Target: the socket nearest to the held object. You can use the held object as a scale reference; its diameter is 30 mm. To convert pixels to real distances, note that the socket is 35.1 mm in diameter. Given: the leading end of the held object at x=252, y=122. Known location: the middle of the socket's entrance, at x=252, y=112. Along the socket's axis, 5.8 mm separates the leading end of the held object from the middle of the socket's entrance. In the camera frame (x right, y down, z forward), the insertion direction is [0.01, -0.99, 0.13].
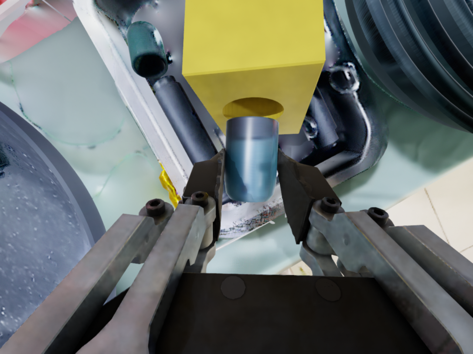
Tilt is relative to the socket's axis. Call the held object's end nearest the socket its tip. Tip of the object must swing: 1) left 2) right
1
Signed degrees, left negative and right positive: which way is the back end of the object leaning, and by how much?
-2°
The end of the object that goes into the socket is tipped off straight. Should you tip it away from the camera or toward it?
away
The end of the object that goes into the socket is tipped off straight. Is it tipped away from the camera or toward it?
toward
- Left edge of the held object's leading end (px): x=226, y=121
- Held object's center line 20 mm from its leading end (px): x=251, y=157
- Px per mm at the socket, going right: 1.7
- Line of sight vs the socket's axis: 66 deg
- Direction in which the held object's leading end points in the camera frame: [0.04, -1.00, -0.06]
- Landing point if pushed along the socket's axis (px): x=252, y=112
